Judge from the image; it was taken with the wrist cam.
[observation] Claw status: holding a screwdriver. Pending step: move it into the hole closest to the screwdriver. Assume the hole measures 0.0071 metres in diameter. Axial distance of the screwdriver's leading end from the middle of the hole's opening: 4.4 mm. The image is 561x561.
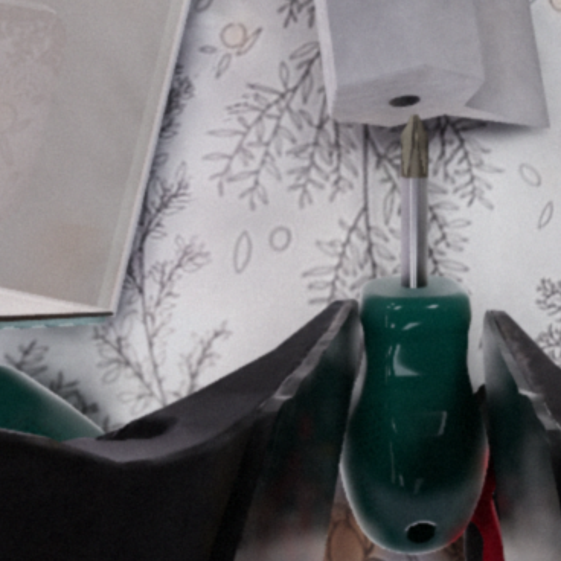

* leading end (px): [414, 114]
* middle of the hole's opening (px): [404, 101]
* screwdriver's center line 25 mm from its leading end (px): [414, 229]
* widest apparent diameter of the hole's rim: 32 px
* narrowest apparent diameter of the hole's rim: 11 px
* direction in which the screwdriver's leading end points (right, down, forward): [0.01, -0.98, -0.18]
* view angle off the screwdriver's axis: 88 degrees
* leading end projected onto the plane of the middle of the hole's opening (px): [411, 95]
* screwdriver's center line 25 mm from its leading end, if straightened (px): [431, 229]

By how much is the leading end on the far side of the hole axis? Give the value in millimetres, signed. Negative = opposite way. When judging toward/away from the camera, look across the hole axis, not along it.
-3.3

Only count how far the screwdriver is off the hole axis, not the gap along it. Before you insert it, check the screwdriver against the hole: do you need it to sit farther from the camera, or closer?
Farther

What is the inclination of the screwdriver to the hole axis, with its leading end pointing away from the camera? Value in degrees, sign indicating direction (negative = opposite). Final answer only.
-16

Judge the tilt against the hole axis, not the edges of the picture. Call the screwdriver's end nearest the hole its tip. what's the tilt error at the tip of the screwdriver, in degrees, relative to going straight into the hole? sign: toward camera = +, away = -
+16°

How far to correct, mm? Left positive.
1.8 mm
